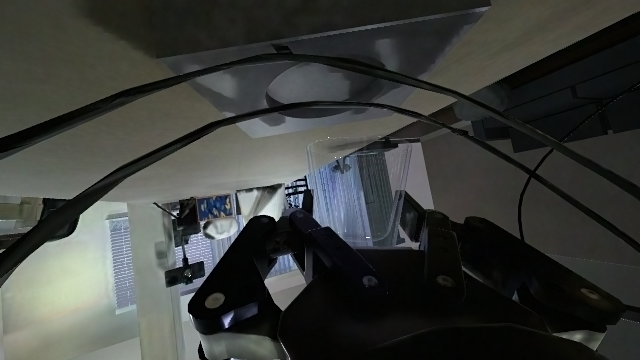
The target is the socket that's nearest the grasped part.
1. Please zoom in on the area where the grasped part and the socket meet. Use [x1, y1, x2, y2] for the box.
[200, 0, 510, 310]
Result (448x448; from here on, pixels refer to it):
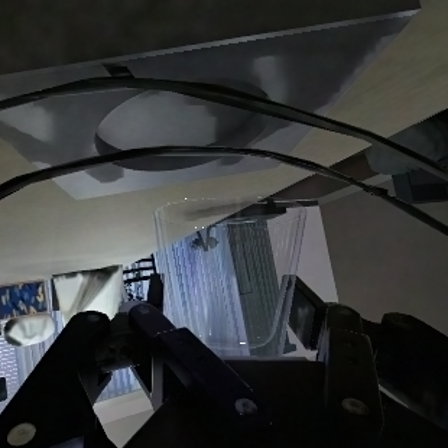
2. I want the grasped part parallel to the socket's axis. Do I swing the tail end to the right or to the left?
right
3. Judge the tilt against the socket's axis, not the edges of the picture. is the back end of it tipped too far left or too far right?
left
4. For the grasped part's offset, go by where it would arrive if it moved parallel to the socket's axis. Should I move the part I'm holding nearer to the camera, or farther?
I should move it nearer.
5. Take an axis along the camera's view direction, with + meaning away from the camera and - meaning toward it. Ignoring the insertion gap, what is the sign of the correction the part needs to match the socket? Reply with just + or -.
-
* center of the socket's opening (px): (183, 137)
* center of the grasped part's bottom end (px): (226, 215)
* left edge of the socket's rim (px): (101, 156)
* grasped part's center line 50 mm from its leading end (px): (225, 313)
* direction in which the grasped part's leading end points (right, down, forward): [0.02, -1.00, 0.07]
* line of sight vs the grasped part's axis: 77°
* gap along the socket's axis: 34.3 mm
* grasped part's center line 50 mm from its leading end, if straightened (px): (243, 312)
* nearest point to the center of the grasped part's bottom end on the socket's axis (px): (196, 211)
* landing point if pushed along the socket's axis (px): (214, 151)
